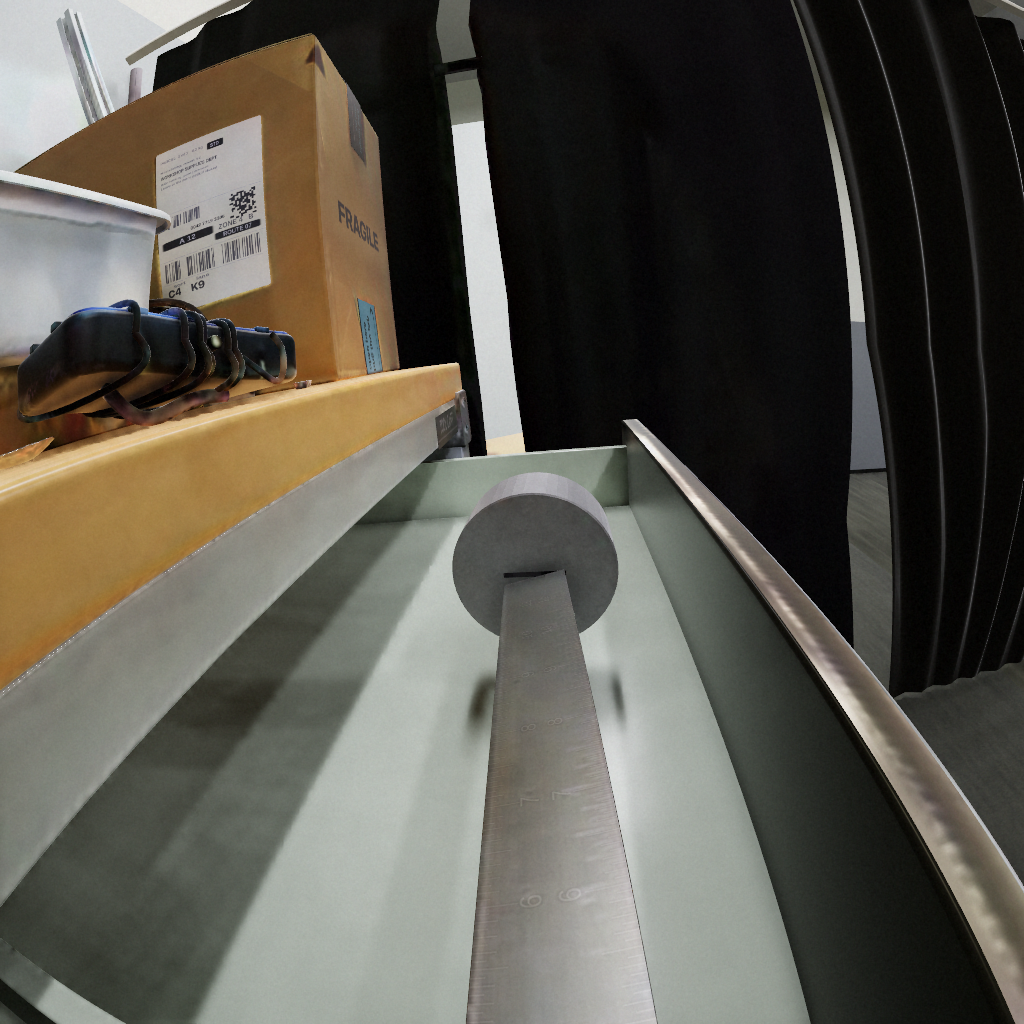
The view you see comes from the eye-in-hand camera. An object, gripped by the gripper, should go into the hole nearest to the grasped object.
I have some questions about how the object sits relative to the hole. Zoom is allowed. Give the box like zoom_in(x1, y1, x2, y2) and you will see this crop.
zoom_in(410, 510, 630, 730)
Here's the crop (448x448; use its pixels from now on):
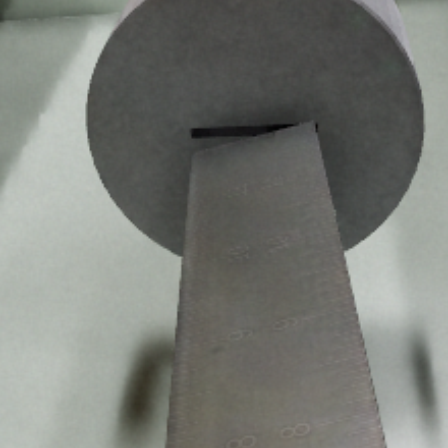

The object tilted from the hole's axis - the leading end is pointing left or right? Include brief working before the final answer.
Leading end at x=253, y=139
50 mm back along its center line: x=259, y=247
If it were straight, that would be at x=237, y=268
The difference has a component of 20.0 px right
At about 6.19 px/mm, that's 20.0 / 6.19 = 3.2 mm
Its back end leans asin(3.2 / 50) = 4° that way, so its leading end points left
Answer: Left

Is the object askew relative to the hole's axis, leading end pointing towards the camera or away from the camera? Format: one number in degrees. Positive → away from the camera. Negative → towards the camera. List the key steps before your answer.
Leading end at x=253, y=139
50 mm back along its center line: x=259, y=247
If it were straight, that would be at x=237, y=268
The difference has a component of 23.1 px towards the camera
At about 5.23 px/mm, that's 23.1 / 5.23 = 4.4 mm
Its back end leans asin(4.4 / 50) = 5° that way, so its leading end points away from the camera
Answer: 5

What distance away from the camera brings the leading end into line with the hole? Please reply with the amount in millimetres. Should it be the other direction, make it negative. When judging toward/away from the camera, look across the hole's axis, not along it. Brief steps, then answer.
Leading end at x=253, y=139, hole at x=253, y=130
Gap along the axis ≈ 8.7 mm
Pushed straight in, it lands at x=255, y=121
Its miss has a component of 8.9 px towards the camera
Scale that way ≈ 4.28 px/mm
Offset = 8.9 / 4.28 = 2.1 mm
Answer: 2.1

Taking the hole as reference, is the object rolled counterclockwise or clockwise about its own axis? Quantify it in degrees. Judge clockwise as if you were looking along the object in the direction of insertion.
Counterclockwise, 11 degrees

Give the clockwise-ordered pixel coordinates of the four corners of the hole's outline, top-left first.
x=190, y=128, x=317, y=122, x=318, y=132, x=191, y=138

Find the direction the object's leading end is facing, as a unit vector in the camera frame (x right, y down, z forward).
[0.02, -0.23, 0.97]

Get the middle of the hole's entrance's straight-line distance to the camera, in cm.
22.9 cm

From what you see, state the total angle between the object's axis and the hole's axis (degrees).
6 degrees
